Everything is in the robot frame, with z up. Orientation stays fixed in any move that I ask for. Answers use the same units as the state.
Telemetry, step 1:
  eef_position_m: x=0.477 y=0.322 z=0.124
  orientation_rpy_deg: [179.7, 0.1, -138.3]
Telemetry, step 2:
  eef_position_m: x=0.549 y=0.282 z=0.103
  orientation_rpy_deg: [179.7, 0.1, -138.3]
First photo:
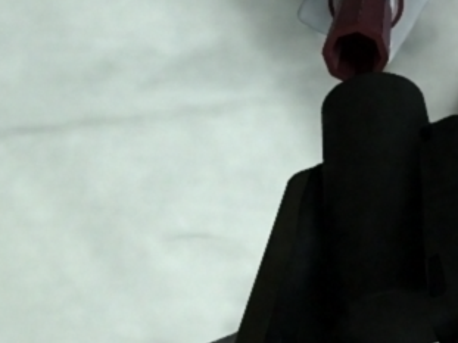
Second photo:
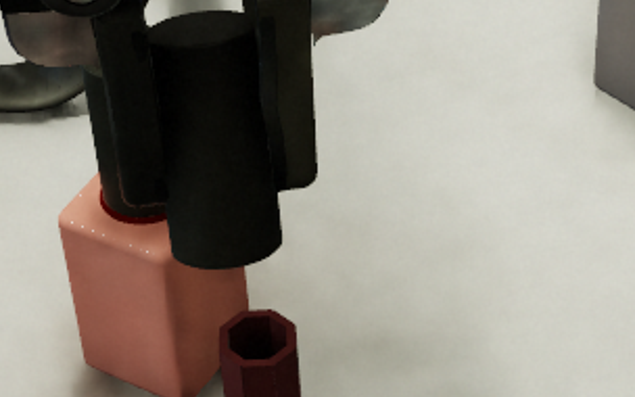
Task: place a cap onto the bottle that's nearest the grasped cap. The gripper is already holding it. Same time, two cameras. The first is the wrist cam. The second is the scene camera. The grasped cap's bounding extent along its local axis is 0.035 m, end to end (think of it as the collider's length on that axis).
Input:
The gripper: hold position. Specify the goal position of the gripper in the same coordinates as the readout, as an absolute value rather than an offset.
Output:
x=0.549 y=0.282 z=0.103

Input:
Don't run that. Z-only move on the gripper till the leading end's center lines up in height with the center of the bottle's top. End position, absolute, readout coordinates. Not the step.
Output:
x=0.549 y=0.282 z=0.086

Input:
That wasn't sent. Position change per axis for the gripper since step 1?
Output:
x=0.072 y=-0.040 z=-0.021

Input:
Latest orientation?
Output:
[179.7, 0.1, -138.3]
